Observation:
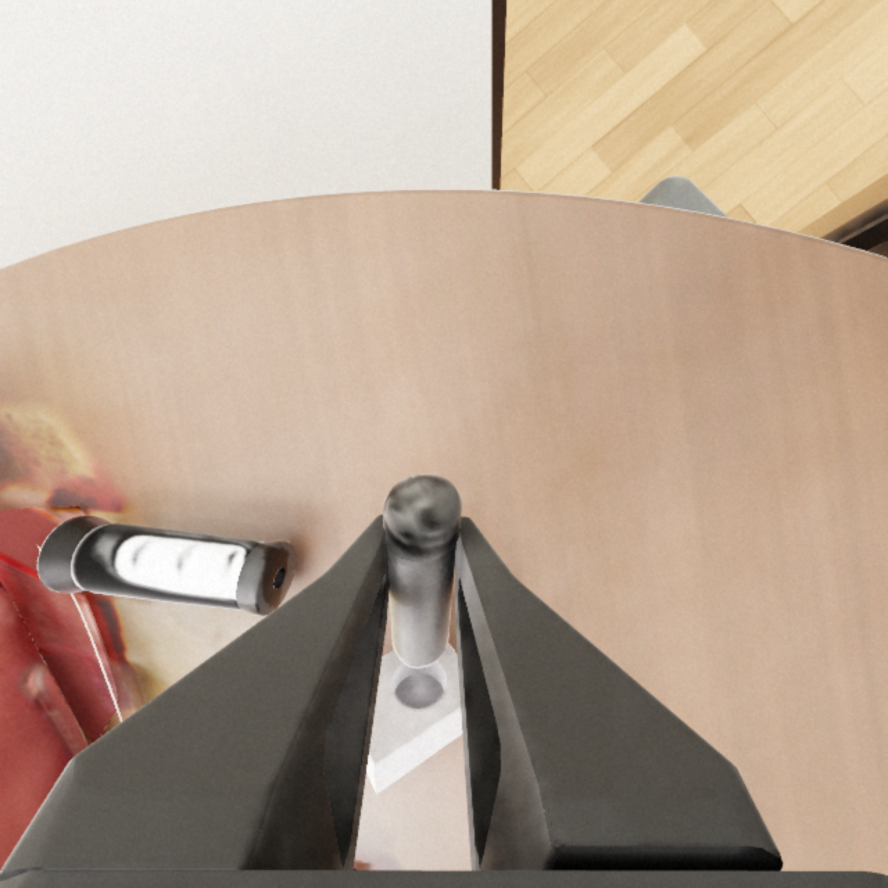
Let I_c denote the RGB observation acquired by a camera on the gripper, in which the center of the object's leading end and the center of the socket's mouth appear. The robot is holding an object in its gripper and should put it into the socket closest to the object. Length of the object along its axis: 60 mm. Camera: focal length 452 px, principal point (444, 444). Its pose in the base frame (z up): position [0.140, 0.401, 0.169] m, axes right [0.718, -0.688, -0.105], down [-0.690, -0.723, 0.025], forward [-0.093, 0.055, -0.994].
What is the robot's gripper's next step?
It's lined up and straight, so slide it straight in.
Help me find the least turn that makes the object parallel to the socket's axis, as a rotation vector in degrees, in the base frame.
[-1, 1, 0]
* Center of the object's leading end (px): (419, 646)
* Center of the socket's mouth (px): (419, 680)
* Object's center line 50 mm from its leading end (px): (420, 526)
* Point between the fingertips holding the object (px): (423, 534)
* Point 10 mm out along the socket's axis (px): (419, 663)
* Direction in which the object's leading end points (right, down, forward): [-0.03, 0.81, 0.58]
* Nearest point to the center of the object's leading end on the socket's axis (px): (420, 648)
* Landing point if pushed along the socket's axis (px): (418, 679)
